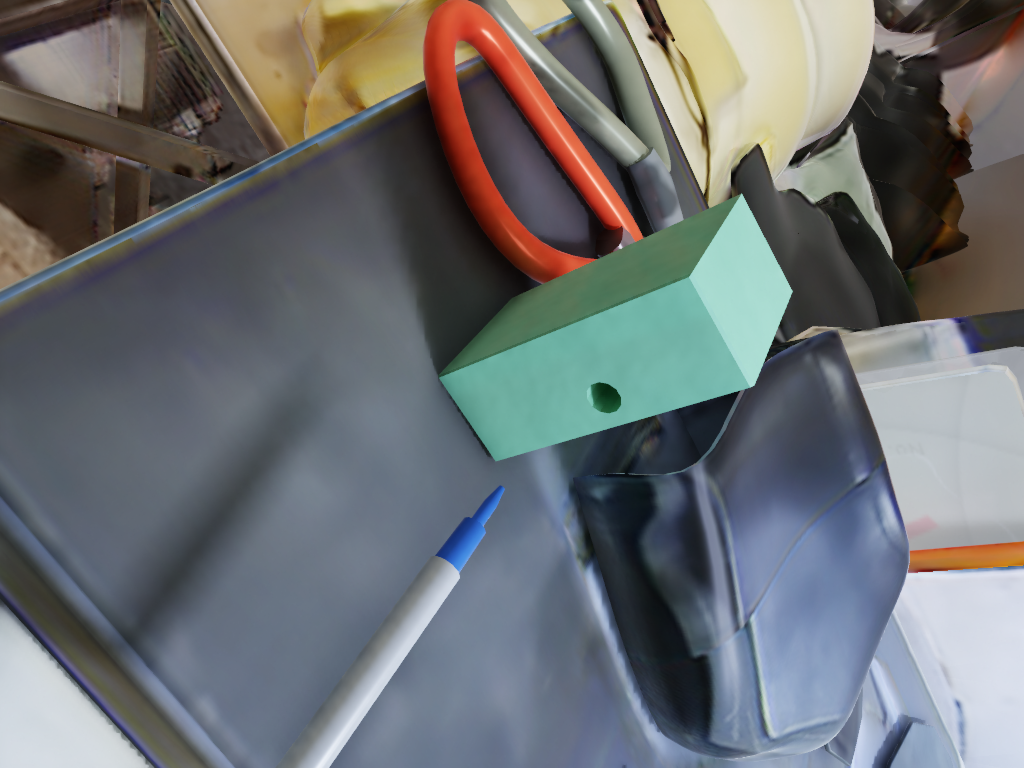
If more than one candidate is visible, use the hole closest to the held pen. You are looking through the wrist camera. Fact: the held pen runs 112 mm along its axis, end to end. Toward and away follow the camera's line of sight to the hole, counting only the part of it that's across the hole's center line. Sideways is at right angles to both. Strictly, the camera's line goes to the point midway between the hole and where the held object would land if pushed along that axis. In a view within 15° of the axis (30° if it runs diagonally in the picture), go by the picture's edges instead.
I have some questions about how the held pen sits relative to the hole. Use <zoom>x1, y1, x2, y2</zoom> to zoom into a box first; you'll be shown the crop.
<zoom>320, 250, 690, 620</zoom>
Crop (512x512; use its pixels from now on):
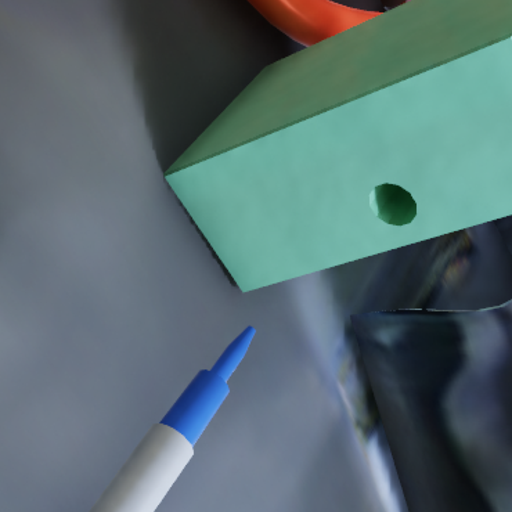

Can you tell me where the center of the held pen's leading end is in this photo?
(251, 329)

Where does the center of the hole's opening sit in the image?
(392, 204)

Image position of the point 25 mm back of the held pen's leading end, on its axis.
(136, 489)

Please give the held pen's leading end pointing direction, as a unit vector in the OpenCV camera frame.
[0.49, -0.62, 0.62]

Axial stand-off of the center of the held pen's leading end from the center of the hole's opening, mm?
34 mm

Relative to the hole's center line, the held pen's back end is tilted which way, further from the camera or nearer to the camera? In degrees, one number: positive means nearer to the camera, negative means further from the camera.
-9

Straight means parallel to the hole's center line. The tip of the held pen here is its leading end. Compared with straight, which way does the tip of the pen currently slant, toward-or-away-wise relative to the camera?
Toward the camera

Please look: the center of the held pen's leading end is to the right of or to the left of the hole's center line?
Left
